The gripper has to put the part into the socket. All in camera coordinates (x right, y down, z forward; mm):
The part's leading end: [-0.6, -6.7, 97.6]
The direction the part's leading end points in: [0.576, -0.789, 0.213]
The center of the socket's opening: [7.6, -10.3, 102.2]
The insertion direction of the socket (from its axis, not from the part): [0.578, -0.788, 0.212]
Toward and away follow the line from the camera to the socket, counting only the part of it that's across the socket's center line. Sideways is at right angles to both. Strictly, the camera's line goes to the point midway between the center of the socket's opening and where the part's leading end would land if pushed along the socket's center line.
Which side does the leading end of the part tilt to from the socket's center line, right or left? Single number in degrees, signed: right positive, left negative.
-0.2
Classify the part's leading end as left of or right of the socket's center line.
Left
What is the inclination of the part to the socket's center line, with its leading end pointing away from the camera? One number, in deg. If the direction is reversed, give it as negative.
0.0
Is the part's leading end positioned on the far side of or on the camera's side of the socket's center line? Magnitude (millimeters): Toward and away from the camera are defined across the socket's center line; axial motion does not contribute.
Camera's side, 2.7 mm
